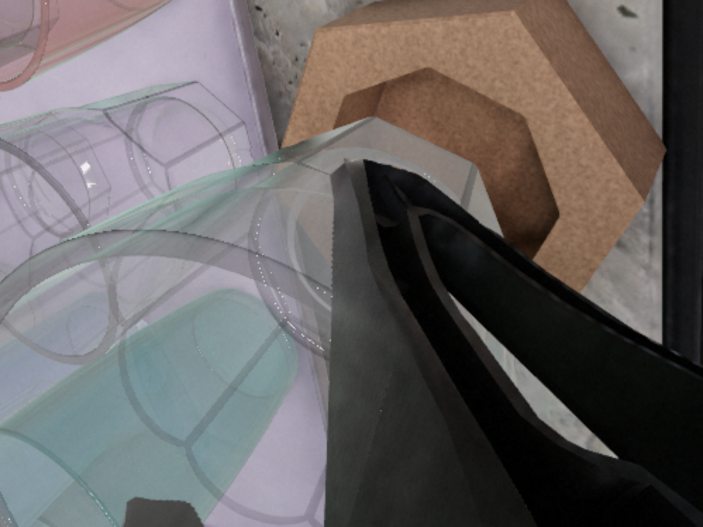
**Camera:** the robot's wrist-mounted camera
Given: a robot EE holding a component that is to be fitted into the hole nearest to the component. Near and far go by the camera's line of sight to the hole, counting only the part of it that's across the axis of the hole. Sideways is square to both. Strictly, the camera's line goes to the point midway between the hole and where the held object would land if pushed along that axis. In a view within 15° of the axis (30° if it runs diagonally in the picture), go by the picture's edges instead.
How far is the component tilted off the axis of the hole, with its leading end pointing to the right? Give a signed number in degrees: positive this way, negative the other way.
-5
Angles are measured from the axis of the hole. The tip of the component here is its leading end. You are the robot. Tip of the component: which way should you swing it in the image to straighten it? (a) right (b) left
a
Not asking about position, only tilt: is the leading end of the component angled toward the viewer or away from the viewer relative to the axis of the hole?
away
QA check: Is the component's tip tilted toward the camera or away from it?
The tip is tilted 12° away from the camera.
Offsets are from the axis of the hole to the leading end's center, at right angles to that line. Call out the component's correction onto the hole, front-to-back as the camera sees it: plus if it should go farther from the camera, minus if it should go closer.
+3.5 mm
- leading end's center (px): (374, 246)
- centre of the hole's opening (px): (428, 191)
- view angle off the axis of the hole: 34°
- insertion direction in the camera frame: [0.53, -0.42, 0.74]
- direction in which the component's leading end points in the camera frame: [0.35, -0.35, 0.87]
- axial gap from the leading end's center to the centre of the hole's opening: 38.7 mm
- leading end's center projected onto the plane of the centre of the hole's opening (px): (435, 184)
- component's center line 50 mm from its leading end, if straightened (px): (258, 365)
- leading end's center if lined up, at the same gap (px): (367, 254)
